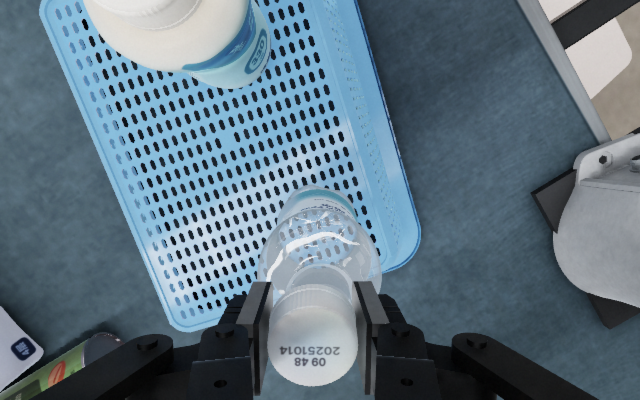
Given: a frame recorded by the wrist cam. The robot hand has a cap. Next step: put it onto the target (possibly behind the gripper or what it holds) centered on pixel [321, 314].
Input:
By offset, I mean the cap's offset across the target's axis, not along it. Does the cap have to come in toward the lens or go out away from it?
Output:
out
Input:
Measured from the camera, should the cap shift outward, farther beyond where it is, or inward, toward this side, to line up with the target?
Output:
Outward
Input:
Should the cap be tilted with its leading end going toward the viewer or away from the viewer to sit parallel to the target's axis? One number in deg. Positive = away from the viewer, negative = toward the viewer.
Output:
4
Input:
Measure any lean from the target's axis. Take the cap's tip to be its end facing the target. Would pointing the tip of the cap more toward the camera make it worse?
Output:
Yes
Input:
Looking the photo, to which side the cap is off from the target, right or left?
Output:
Left
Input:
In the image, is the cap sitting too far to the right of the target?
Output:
No
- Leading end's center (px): (312,323)
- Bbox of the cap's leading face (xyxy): [269, 283, 356, 361]
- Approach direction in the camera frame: [-0.02, -0.18, 0.98]
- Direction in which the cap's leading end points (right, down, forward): [-0.01, -0.24, 0.97]
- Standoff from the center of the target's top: 14.6 mm
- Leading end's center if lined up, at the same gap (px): (322,332)
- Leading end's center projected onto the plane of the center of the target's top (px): (312,306)
